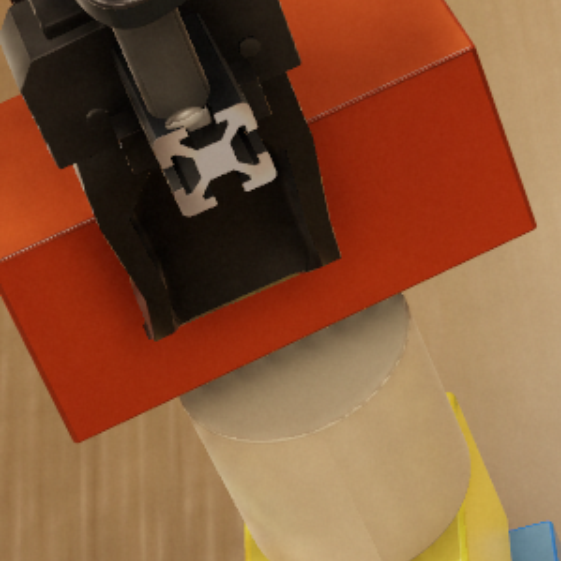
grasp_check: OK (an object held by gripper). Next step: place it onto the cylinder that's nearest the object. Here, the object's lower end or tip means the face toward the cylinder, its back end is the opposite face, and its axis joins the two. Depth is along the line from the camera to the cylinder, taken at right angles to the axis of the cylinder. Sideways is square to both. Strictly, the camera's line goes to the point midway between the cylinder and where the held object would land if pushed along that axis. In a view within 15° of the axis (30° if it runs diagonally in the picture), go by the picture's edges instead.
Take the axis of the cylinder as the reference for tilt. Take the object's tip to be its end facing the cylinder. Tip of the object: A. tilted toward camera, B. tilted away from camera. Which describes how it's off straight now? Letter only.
A

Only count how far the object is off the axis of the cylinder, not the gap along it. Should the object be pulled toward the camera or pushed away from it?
pulled

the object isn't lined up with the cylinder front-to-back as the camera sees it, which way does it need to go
forward, toward the camera

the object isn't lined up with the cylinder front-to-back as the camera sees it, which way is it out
back, away from the camera
